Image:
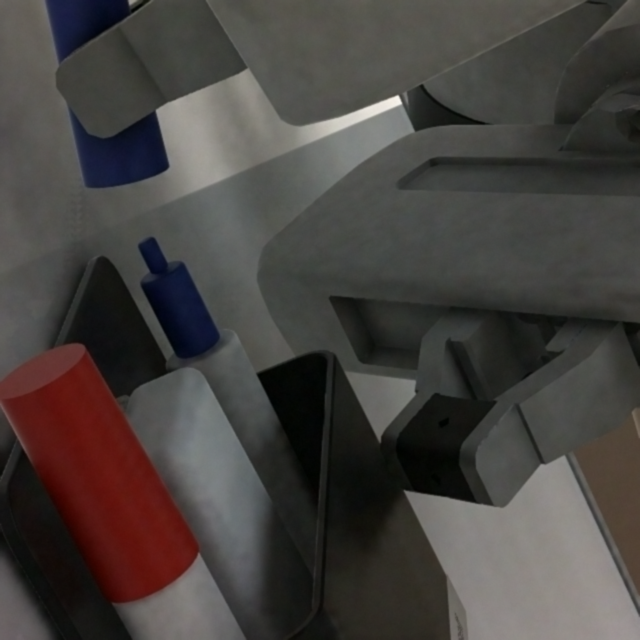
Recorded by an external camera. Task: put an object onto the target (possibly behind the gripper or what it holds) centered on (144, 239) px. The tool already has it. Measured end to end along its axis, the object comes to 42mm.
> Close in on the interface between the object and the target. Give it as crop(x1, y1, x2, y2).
crop(20, 120, 210, 310)
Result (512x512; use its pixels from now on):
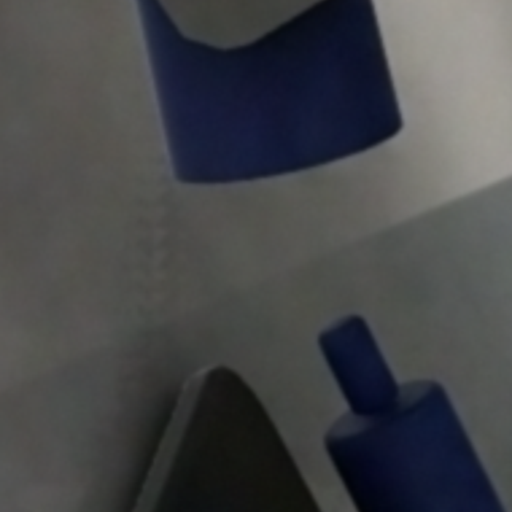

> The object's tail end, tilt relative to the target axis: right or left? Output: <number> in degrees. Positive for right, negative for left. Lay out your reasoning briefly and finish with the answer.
Bottom at [287, 148]
10 mm back along its center line: [259, 28]
If it were straight, that would be at [229, 39]
The difference has a component of 31.5 px right
At about 12.6 px/mm, that's 31.5 / 12.6 = 2.5 mm
Its tail end leans asin(2.5 / 10) = 14° that way, so its bottom points left
Answer: 14

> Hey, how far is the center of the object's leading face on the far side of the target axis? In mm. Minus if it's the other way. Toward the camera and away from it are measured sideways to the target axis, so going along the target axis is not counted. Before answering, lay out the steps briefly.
Bottom at [287, 148], target at [336, 323]
Gap along the axis ≈ 15.4 mm
Pushed straight on, it lands at [374, 314]
Its miss has a component of 9.7 px toward the camera
Scale that way ≈ 3.14 px/mm
Offset = 9.7 / 3.14 = 3.1 mm
Answer: -3.1

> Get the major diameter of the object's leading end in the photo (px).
236

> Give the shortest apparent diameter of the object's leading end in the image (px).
47

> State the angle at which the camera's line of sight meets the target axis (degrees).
75

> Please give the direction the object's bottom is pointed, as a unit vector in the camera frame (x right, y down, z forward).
[0.19, 0.94, 0.29]

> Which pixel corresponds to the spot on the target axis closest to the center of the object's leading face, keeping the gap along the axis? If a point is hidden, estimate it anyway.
[249, 158]

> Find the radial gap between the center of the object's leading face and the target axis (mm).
4.3
